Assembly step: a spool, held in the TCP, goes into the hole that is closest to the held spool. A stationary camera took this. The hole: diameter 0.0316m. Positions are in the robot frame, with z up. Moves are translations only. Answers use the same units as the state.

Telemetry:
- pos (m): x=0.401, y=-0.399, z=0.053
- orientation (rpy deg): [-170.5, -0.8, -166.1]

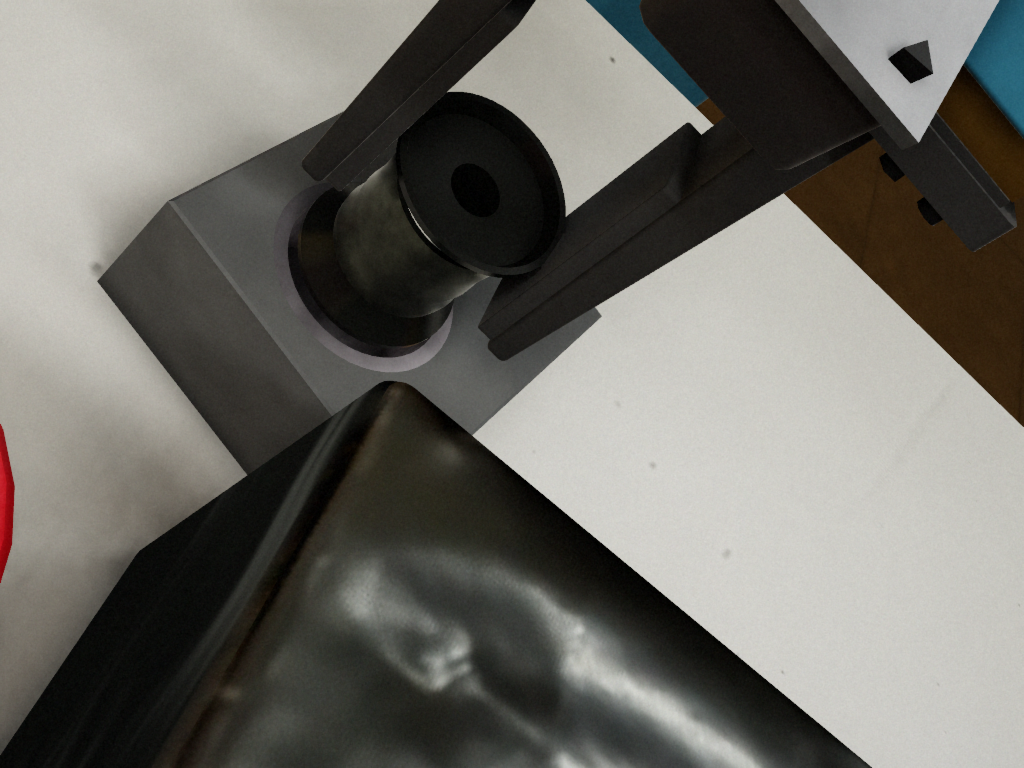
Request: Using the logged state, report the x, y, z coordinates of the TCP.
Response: x=0.401, y=-0.399, z=0.053

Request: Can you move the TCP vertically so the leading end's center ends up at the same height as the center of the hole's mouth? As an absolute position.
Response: x=0.401, y=-0.399, z=0.050

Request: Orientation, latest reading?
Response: [-170.5, -0.8, -166.1]
